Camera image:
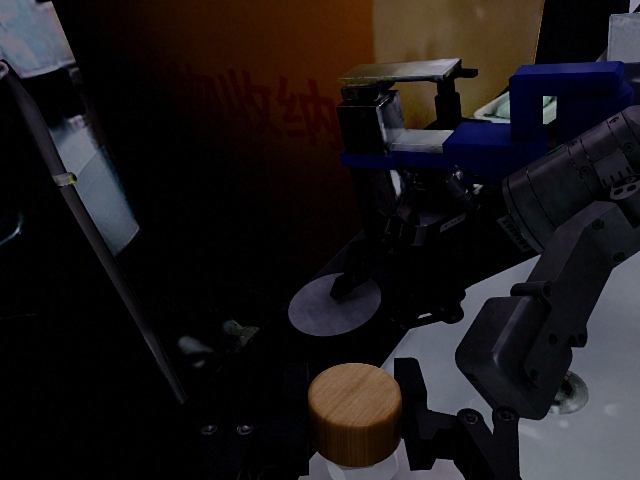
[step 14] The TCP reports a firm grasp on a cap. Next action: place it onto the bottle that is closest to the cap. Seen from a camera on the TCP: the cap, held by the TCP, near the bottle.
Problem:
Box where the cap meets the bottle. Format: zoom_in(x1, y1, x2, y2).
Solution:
zoom_in(280, 330, 430, 480)
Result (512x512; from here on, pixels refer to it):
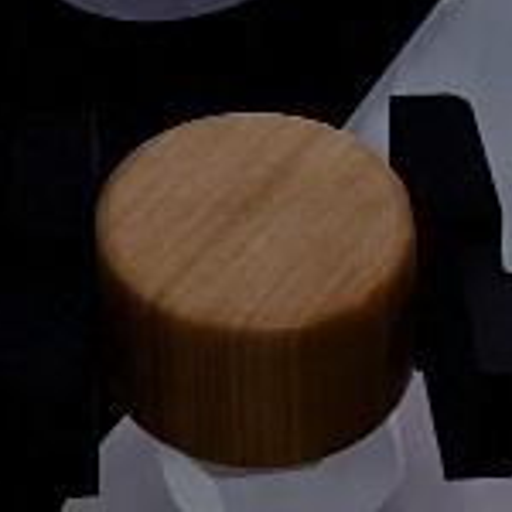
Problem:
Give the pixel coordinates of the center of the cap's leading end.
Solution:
(257, 345)
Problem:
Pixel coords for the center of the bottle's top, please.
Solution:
(260, 366)
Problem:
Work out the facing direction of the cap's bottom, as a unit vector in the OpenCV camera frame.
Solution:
[0.05, 0.91, 0.41]
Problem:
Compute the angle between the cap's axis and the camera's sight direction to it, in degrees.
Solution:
45 degrees
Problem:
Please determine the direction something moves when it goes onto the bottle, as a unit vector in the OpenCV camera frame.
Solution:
[0.23, 0.82, 0.53]
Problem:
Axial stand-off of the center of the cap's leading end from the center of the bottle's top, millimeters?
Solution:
3.5 mm
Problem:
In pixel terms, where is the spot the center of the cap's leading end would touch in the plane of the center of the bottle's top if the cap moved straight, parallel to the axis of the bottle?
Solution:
(264, 367)
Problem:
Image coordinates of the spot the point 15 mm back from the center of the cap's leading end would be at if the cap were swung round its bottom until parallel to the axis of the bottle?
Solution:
(224, 242)
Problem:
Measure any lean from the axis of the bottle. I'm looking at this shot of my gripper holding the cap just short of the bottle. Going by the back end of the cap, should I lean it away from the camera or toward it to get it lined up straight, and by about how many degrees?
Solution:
Toward the camera, 6°
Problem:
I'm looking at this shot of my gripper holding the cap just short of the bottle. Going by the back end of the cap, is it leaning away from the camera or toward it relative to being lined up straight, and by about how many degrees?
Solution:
Away from the camera, 6°
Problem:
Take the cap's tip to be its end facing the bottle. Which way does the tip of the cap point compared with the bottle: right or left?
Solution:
Left
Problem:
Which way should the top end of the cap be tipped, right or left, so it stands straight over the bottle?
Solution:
It should be tipped left.
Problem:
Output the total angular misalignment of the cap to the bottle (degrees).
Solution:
13 degrees
